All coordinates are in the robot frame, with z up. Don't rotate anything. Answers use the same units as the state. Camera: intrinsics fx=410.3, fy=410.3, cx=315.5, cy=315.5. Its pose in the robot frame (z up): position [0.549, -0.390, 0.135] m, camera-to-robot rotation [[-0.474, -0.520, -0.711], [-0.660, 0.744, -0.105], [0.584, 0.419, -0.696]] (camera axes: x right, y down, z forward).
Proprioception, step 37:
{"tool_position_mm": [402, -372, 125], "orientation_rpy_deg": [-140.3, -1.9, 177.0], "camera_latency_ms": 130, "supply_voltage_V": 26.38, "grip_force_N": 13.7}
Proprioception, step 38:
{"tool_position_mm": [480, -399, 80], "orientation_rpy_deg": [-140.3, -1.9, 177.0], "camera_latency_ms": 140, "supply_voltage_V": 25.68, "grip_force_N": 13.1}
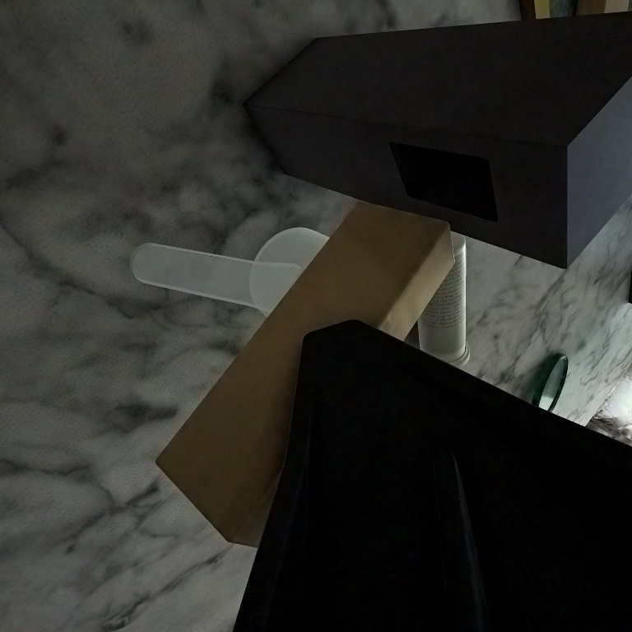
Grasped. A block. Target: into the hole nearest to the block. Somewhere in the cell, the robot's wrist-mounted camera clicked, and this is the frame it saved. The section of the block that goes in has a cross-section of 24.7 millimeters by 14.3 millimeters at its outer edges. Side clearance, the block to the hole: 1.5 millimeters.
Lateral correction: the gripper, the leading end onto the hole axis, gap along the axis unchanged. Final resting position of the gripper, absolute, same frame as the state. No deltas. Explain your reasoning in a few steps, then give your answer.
Now at [480, -399, 80]
Move by [6, 0, 2]
x: 480 + 6 = 486
y: -399 + 0 = -399
z: 80 + 2 = 82
Answer: [486, -399, 82]

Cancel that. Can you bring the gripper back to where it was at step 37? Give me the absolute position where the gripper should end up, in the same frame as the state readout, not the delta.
[402, -372, 125]
